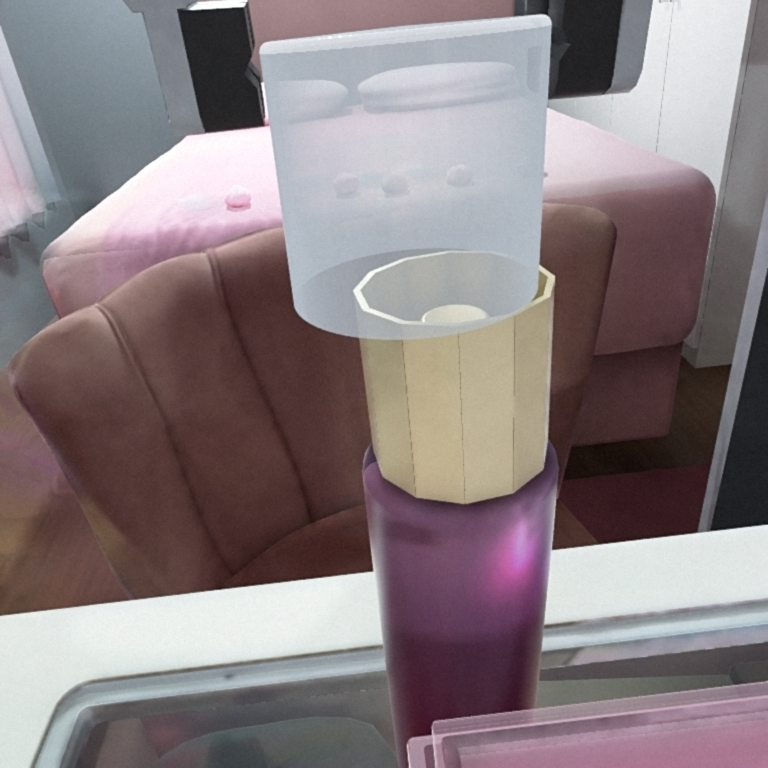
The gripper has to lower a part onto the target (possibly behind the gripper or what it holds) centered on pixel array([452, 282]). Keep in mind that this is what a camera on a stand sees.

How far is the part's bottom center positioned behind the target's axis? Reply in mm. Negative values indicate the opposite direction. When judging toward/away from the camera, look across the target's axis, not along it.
-9.1
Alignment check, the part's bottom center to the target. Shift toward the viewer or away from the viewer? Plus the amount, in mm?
9.1 mm away
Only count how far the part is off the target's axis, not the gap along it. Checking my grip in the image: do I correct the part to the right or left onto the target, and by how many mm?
Right, 8.1 mm
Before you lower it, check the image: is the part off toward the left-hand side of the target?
Yes
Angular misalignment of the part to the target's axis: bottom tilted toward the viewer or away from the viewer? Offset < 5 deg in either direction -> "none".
none
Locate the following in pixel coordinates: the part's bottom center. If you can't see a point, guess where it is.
(414, 287)
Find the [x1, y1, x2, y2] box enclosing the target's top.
[355, 250, 553, 325]
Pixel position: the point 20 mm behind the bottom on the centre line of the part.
(408, 187)
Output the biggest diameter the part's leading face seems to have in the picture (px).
244
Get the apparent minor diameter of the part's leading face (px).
90
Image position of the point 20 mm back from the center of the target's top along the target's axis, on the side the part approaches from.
(448, 189)
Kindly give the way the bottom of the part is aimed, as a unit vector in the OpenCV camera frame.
[0.08, 0.87, 0.49]
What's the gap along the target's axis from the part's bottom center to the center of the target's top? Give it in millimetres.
3.1 mm
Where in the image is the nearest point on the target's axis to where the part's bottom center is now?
(452, 269)
